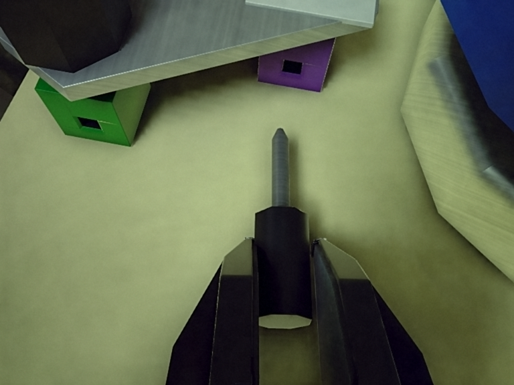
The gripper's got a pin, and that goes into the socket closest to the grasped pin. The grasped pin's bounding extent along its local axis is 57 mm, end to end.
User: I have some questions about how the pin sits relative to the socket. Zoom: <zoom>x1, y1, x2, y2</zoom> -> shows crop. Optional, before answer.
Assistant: <zoom>170, 10, 370, 210</zoom>
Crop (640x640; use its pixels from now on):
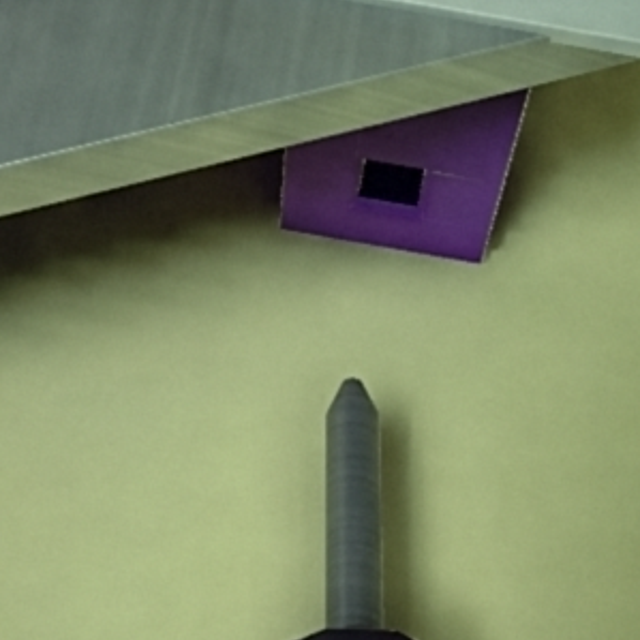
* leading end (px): [352, 381]
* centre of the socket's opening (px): [390, 187]
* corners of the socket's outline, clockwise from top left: [362, 161], [423, 171], [417, 211], [358, 202]
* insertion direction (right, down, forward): [0.19, -0.90, 0.39]
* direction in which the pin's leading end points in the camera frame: [0.02, -0.88, 0.48]
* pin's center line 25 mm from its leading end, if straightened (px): [303, 625]
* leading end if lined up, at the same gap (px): [349, 394]
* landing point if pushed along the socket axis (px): [393, 172]
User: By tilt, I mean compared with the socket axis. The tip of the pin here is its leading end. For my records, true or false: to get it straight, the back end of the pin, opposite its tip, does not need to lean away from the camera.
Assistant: False
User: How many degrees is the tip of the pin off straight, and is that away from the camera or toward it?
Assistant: 5.8°, away from the camera
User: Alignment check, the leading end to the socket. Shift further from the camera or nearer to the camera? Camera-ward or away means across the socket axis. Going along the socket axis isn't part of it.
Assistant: further
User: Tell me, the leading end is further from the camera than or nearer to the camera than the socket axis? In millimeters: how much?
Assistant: nearer, 2 mm
